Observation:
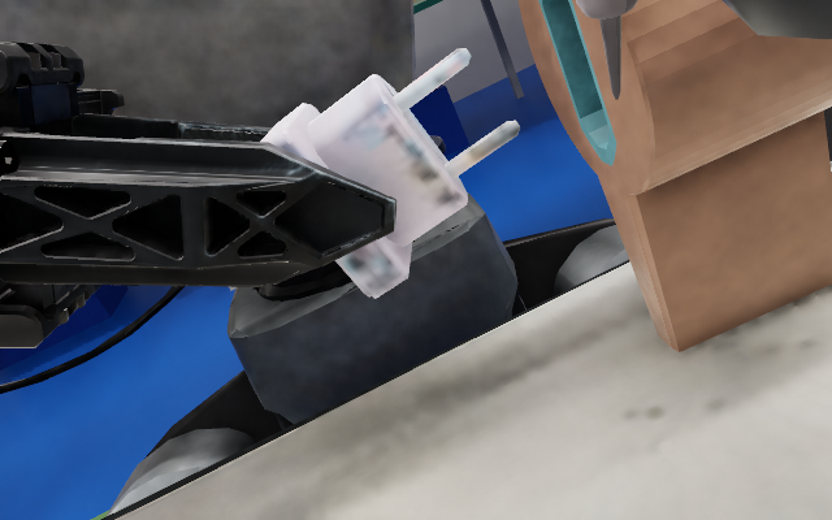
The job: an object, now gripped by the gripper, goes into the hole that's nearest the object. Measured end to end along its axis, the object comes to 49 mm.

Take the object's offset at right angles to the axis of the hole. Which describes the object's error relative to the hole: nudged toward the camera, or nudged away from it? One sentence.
It's nudged away from the camera.
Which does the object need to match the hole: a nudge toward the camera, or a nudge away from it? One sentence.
It needs a nudge toward the camera.
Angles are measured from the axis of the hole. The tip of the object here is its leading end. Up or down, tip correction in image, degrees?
Down 11°
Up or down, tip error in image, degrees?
Up 11°
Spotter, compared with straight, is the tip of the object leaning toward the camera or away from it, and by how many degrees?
Toward the camera, 15°
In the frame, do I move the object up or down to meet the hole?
down
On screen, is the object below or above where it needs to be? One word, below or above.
above
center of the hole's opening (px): x=575, y=66
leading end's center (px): x=494, y=89
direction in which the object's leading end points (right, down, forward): [0.80, -0.52, -0.30]
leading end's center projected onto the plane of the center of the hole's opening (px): x=558, y=59
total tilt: 18°
